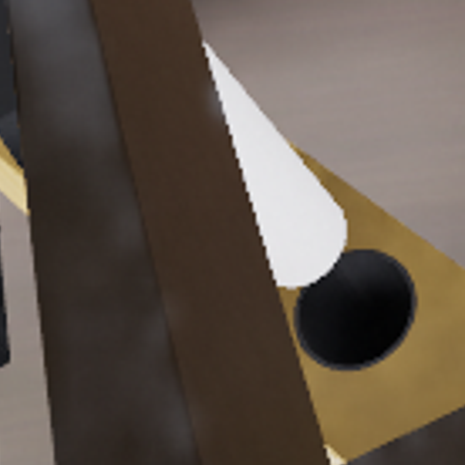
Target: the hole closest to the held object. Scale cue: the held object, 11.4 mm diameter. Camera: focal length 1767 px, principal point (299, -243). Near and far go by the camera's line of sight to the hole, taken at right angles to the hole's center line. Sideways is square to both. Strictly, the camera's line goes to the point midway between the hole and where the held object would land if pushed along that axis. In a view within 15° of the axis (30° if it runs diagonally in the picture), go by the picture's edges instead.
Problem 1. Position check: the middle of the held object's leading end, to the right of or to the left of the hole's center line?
Left
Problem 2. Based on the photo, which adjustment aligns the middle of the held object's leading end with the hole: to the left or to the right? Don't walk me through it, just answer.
Right
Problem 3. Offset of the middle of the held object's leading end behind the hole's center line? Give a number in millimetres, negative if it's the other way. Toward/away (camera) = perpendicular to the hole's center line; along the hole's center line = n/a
6.9
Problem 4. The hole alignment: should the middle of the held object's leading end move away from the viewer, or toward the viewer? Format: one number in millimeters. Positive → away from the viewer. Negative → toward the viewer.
-6.9
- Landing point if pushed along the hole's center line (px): (319, 268)
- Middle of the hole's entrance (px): (354, 308)
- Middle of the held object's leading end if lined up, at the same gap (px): (338, 284)
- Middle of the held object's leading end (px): (303, 244)
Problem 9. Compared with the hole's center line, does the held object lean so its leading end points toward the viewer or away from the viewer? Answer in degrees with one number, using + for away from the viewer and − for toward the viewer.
-6.6
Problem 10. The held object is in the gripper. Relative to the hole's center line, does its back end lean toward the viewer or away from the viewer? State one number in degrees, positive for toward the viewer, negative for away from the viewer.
-6.6
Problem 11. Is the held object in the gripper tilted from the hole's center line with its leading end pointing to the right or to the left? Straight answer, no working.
Right
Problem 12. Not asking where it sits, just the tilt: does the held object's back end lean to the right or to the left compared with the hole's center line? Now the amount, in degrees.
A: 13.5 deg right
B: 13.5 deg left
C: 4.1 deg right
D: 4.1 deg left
D
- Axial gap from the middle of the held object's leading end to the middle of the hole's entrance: 5.9 mm
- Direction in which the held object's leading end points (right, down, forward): [0.43, 0.67, 0.60]
